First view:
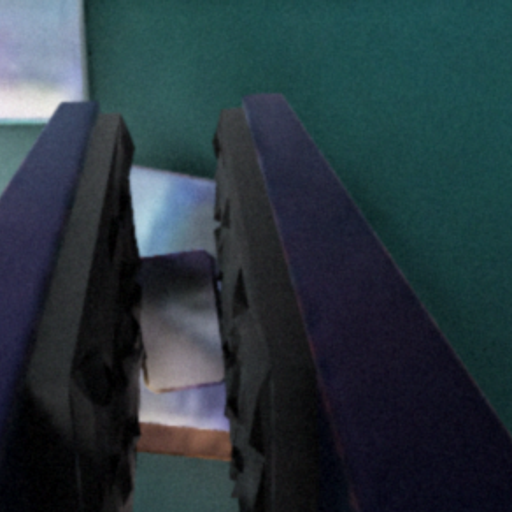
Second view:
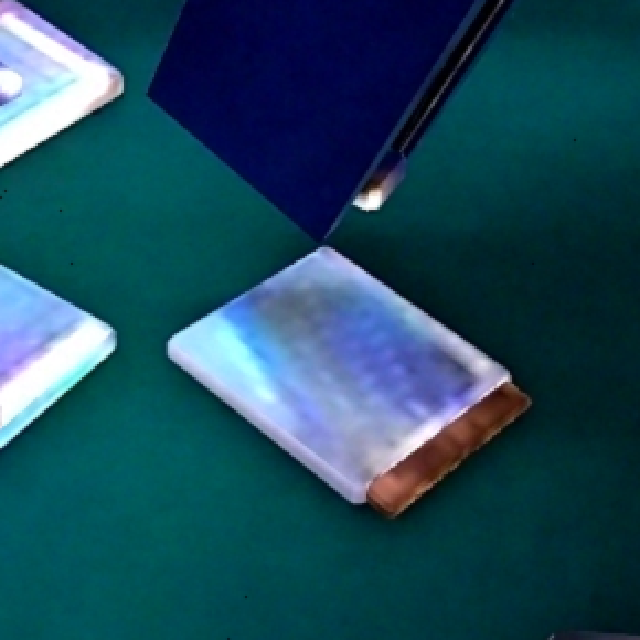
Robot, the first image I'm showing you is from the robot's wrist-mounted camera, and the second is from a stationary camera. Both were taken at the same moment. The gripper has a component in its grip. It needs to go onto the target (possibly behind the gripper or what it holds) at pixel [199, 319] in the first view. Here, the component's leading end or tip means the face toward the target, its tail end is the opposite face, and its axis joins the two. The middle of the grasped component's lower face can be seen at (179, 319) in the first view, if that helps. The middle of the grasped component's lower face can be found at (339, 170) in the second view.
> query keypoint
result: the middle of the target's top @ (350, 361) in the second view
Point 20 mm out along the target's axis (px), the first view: (200, 336)
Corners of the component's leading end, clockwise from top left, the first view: (127, 258), (212, 246), (230, 379), (146, 391)
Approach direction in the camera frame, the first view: [0.00, -0.13, 0.99]
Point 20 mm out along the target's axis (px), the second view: (363, 248)
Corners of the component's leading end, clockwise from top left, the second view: (306, 129), (408, 171), (374, 213), (270, 169)
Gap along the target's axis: 32 mm
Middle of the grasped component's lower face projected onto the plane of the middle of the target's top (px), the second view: (320, 359)
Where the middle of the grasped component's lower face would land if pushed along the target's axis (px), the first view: (182, 297)

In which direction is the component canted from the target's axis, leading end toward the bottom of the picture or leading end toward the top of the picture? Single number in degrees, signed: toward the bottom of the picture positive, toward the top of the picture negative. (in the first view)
-1

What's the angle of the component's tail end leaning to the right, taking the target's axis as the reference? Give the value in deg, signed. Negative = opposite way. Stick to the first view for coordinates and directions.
0

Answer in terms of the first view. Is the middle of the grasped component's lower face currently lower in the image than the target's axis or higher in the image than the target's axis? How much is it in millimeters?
3 mm higher

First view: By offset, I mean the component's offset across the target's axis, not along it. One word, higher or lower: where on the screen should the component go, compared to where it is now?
lower

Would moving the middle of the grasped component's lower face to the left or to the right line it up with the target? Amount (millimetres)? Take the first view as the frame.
2 mm right

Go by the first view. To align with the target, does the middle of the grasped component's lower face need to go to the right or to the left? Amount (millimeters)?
2 mm right

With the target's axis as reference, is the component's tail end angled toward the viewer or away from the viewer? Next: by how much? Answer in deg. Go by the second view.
0°
